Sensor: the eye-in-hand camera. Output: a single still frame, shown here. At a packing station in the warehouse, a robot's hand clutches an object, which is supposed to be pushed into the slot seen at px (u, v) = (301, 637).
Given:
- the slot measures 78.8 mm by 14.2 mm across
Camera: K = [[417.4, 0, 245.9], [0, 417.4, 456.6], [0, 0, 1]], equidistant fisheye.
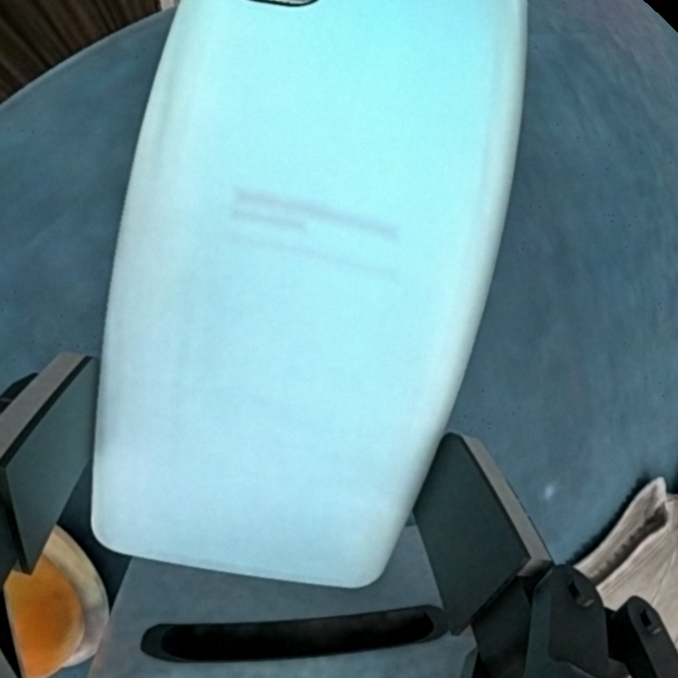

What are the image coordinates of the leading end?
(238, 570)
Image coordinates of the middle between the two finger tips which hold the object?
(272, 428)
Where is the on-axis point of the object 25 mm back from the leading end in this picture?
(259, 482)
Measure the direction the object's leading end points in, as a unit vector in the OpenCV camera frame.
[-0.19, 0.89, 0.41]
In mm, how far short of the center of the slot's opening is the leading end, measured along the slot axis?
24.8 mm
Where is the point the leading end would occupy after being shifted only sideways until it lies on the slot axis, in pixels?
(305, 565)
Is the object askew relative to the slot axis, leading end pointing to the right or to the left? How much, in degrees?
13° left
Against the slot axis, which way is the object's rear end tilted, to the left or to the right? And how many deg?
13° right
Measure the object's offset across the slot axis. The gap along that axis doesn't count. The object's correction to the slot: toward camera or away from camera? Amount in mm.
Away from camera, 1.5 mm.
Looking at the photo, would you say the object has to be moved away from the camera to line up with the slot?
Yes
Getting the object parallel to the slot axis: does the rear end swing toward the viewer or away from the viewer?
Away
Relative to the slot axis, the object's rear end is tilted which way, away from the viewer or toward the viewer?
Toward
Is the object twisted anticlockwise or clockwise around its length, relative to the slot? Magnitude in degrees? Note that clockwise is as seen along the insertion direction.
1° clockwise
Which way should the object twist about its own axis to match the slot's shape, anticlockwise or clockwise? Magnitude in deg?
1° anticlockwise
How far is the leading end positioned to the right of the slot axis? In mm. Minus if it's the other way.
-16.3
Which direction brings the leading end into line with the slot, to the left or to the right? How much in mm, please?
16.3 mm right
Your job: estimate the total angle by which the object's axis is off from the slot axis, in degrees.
14
